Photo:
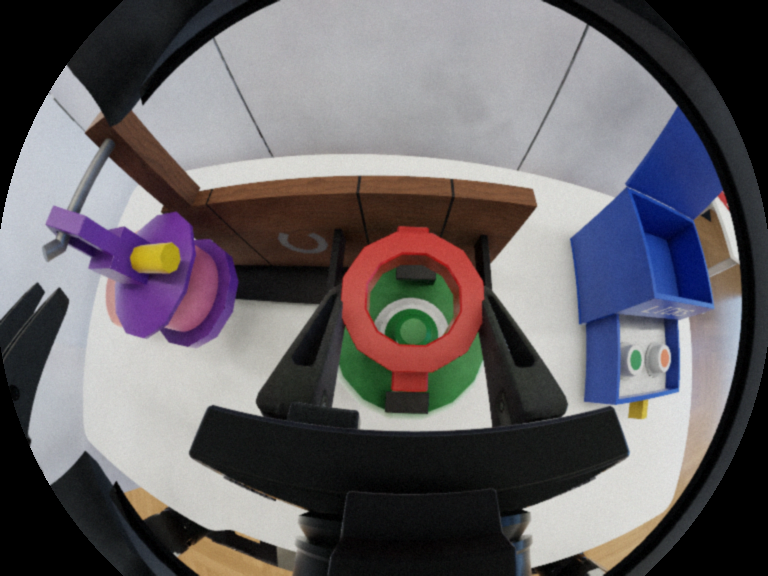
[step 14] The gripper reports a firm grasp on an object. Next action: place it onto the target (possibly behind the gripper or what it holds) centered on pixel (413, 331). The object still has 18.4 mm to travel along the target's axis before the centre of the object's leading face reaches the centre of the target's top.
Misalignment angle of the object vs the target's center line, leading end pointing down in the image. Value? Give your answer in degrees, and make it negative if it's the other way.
0
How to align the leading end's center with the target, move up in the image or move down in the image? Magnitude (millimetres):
10.1 mm down
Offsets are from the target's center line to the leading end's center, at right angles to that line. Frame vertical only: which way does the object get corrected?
Toward the bottom
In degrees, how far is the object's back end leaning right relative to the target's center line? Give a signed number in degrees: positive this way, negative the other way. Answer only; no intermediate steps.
0
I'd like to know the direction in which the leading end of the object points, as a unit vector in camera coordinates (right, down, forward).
[0.03, 0.28, 0.96]
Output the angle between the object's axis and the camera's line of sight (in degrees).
13
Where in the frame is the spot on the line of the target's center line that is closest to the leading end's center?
(416, 326)
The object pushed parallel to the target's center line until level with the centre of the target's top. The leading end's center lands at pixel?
(409, 312)
